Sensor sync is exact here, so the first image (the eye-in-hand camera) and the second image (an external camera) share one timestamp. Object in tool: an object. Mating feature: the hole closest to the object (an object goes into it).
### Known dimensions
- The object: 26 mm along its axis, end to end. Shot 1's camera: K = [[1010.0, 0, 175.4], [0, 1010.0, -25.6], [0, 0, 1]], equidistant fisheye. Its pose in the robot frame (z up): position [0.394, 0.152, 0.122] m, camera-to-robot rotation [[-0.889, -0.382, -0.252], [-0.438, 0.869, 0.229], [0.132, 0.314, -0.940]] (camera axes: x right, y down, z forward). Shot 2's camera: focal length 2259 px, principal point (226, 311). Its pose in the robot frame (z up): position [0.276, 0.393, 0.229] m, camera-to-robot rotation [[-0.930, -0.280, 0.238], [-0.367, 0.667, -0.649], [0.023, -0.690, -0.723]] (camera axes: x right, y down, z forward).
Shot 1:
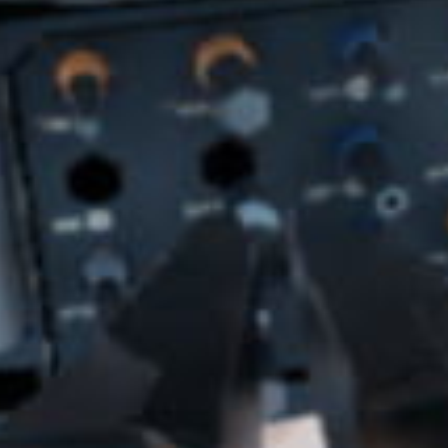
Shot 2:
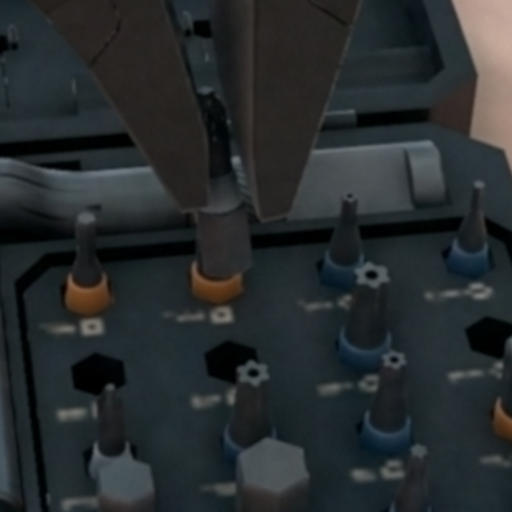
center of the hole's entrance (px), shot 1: (228, 164)
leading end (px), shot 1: (245, 203)
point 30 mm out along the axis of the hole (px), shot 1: (278, 297)
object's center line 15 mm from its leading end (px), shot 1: (258, 245)
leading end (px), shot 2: (227, 265)
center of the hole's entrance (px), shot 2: (232, 362)
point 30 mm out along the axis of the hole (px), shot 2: (238, 199)
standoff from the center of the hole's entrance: 15.2 mm
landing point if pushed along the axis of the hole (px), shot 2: (224, 345)
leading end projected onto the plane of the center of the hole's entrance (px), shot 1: (223, 144)

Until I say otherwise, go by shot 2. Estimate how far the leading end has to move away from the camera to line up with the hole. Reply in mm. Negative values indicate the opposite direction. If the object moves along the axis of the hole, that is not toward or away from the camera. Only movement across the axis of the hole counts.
-3.0

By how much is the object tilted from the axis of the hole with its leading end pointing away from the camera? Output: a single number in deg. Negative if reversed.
-14

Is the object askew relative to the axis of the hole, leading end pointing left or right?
right

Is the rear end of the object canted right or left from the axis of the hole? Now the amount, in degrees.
8° left

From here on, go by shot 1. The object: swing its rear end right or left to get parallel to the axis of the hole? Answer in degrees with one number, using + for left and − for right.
-1
